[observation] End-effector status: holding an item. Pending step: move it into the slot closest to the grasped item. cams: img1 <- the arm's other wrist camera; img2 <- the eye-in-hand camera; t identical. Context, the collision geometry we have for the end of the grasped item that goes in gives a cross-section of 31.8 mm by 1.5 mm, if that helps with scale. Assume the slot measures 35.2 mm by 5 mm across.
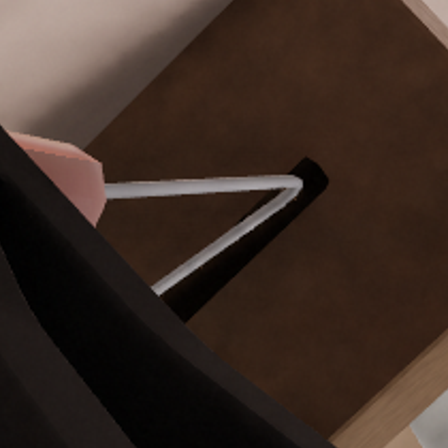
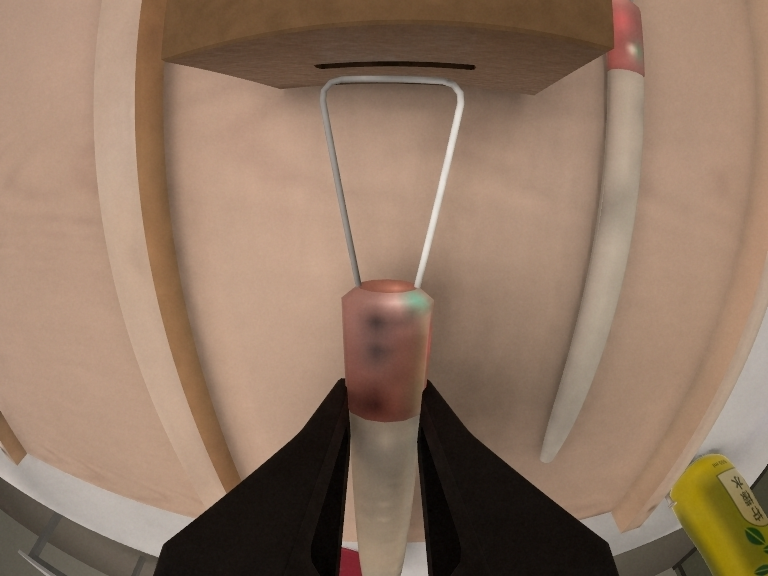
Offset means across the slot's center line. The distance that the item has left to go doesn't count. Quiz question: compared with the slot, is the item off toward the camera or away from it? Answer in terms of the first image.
Away from it
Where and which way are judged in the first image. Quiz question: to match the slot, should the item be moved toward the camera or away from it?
Toward it
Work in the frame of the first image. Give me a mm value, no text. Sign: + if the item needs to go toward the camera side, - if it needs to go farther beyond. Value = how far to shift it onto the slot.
0.7
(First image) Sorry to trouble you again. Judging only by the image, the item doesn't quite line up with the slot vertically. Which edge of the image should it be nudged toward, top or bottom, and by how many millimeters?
Bottom, 1.0 mm
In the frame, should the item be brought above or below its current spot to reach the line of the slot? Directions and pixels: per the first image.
Below
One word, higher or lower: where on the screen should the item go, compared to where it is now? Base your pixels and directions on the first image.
lower
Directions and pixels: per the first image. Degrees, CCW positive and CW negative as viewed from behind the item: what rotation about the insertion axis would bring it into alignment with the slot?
9°
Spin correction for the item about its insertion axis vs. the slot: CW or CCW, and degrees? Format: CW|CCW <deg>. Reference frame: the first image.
CCW 9
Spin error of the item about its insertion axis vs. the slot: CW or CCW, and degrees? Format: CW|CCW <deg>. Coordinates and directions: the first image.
CW 9
